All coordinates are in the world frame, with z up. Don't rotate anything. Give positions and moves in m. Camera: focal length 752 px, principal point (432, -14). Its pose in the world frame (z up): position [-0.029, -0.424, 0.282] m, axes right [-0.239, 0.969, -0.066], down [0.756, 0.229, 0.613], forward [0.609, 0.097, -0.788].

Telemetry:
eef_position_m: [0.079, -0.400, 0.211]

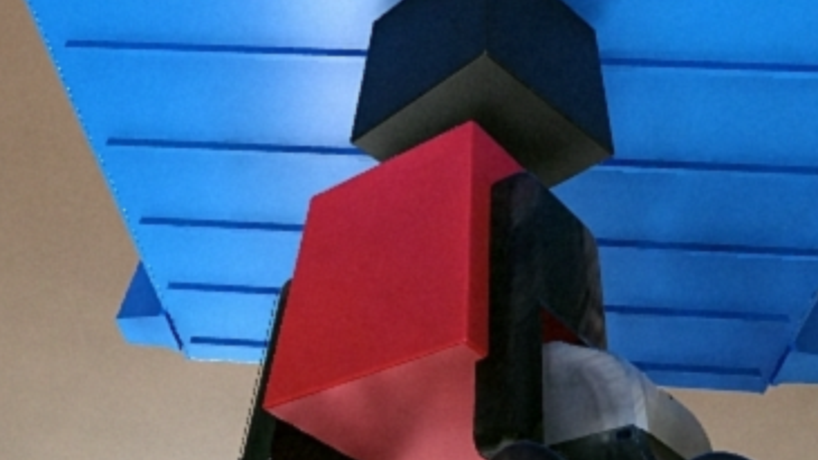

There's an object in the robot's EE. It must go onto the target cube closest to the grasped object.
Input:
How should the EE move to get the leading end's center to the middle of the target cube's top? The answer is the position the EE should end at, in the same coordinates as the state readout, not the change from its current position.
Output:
[0.075, -0.396, 0.198]
